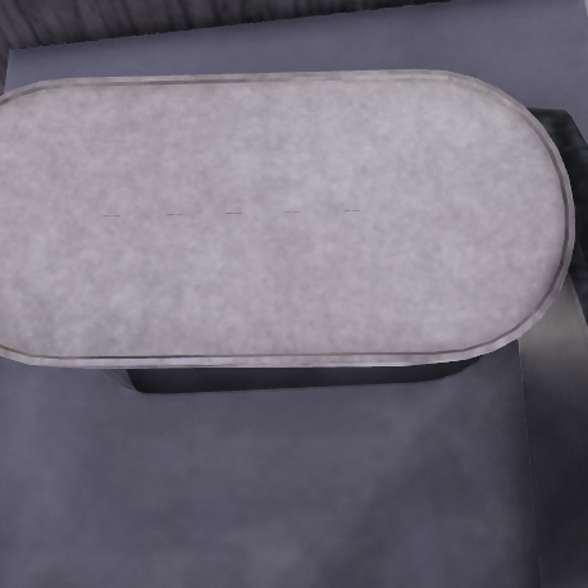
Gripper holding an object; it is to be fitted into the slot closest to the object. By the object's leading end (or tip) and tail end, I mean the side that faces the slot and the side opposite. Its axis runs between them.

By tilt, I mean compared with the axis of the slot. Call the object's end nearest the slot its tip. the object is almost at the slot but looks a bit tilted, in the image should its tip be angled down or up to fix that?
its tip should be angled down.
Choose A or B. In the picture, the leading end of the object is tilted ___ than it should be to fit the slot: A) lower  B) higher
B
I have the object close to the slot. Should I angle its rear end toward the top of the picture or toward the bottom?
Top
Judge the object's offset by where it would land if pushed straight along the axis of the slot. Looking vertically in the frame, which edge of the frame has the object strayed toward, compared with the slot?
The bottom edge
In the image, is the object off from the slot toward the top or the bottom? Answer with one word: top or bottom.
bottom
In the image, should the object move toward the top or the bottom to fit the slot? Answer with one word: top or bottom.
top
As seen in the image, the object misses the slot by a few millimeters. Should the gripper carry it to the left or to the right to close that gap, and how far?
To the left, 0.6 mm
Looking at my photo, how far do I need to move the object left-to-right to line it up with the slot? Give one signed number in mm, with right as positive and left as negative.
-0.6 mm
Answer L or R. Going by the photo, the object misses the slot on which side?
R
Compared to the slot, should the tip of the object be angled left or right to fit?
Right.
